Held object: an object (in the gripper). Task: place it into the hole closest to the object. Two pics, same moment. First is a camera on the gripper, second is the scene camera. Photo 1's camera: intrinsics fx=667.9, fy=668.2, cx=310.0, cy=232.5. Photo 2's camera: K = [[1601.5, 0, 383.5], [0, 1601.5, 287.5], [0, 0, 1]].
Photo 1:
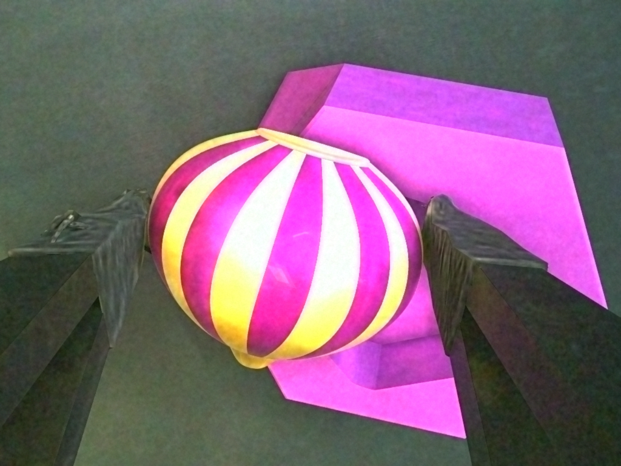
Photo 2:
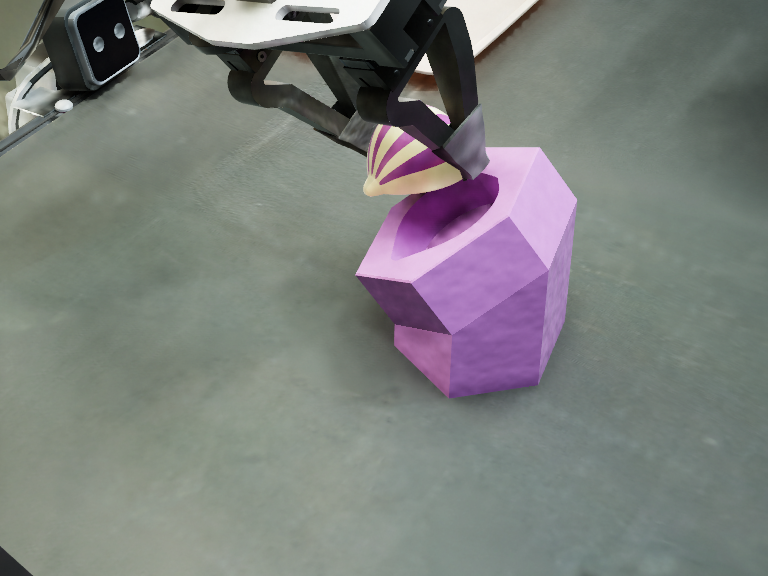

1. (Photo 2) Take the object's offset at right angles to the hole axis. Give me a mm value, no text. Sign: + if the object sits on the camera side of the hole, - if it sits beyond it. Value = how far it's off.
-30.3
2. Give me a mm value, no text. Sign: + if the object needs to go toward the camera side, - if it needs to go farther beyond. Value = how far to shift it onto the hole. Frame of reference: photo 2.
30.3
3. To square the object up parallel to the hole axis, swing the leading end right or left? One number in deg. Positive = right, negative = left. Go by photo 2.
+19
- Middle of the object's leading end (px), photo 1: (285, 240)
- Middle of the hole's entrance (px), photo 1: (402, 294)
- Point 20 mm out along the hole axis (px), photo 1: (396, 351)
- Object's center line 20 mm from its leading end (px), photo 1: (285, 272)
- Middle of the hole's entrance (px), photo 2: (445, 211)
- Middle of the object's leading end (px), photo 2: (422, 171)
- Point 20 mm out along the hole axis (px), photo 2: (418, 175)
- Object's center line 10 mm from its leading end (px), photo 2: (416, 151)
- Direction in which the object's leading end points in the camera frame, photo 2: [0.27, 0.86, 0.44]
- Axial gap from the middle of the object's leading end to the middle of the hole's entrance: 9.3 mm
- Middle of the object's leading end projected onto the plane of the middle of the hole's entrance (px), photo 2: (434, 187)
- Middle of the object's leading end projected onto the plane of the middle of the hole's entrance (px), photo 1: (294, 219)
